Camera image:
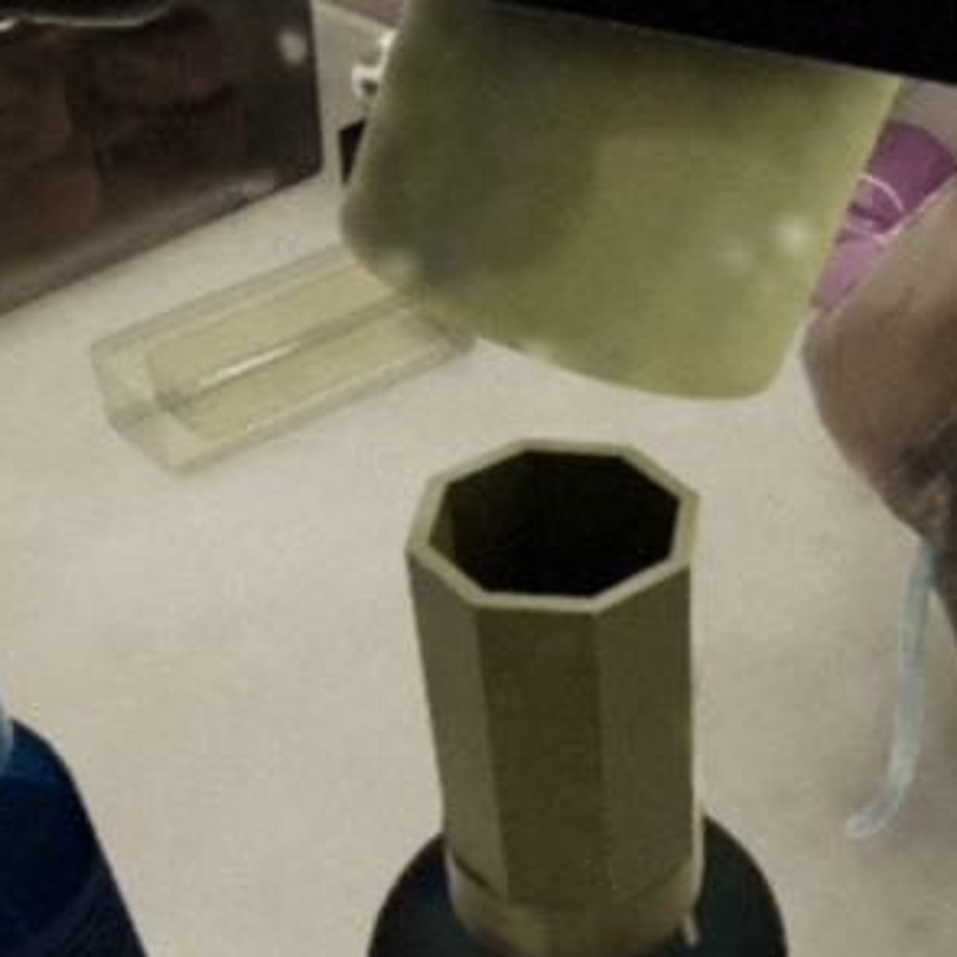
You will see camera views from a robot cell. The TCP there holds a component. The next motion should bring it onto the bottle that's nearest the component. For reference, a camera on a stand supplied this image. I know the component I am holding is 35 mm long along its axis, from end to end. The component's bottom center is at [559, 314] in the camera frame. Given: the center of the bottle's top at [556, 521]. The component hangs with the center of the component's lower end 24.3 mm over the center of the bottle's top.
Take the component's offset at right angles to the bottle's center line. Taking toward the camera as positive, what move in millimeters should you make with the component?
-12.3 mm
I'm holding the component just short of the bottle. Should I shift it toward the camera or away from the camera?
I should shift it away from the camera.
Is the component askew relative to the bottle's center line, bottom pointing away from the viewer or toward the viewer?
toward
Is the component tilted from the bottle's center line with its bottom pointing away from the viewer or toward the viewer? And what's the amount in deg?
16° toward
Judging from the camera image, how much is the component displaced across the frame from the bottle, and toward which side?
1.1 mm toward the right
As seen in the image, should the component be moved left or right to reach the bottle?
Left
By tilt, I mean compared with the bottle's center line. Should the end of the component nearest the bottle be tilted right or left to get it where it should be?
right
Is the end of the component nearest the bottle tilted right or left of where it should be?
left
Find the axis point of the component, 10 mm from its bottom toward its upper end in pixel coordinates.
[616, 146]
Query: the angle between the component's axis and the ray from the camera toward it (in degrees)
76
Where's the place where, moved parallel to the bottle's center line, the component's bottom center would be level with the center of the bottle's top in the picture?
[581, 634]
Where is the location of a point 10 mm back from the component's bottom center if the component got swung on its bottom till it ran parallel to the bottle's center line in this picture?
[548, 150]
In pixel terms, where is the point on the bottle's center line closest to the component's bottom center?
[532, 209]
